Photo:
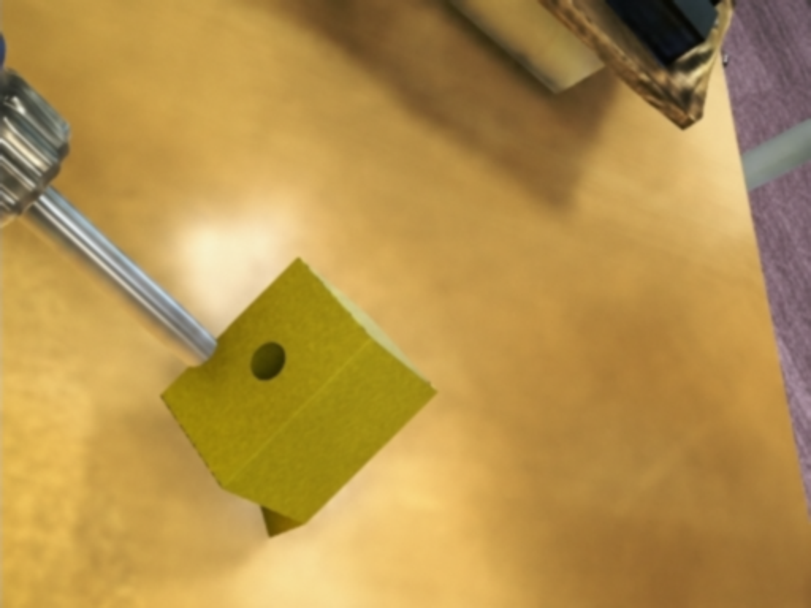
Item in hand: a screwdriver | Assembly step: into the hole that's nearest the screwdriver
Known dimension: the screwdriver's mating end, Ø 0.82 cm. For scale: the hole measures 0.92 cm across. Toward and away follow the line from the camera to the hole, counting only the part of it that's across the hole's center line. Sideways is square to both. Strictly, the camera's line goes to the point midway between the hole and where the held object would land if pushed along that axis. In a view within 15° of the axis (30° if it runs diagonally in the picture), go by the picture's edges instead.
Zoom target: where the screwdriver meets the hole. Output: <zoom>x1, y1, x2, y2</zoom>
<zoom>70, 230, 330, 490</zoom>
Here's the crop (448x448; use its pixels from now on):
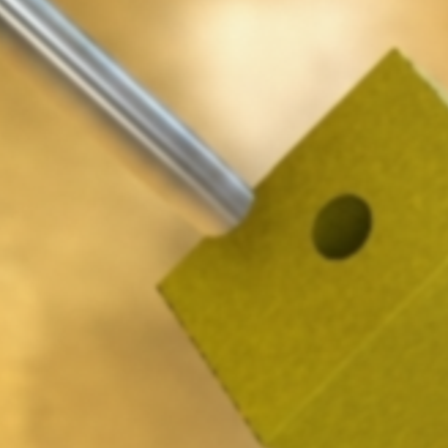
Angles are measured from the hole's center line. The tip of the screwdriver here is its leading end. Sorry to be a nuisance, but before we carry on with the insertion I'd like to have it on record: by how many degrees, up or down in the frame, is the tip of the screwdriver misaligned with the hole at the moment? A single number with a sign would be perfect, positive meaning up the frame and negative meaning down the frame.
-8.4°
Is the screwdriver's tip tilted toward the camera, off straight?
Yes.
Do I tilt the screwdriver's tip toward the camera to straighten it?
No.
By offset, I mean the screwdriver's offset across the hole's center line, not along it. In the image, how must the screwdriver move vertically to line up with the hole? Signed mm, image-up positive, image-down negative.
+6 mm
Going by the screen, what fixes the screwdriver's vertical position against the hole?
Bring it higher
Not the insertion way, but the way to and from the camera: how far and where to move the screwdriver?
5 mm farther from the camera
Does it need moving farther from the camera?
Yes.
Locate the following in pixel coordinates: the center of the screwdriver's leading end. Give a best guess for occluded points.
(226, 209)
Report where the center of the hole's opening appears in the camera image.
(341, 227)
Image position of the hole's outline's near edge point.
(365, 241)
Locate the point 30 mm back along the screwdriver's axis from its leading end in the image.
(51, 52)
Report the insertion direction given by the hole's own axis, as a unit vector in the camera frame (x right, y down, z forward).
[0.42, 0.39, 0.82]
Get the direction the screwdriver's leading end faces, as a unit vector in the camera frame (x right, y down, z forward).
[0.47, 0.57, 0.67]
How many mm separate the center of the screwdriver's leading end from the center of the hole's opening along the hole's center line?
26 mm
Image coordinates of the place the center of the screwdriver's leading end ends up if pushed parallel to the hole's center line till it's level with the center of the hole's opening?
(343, 279)
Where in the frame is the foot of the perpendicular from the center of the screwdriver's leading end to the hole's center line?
(226, 152)
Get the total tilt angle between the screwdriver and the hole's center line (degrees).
14.0°
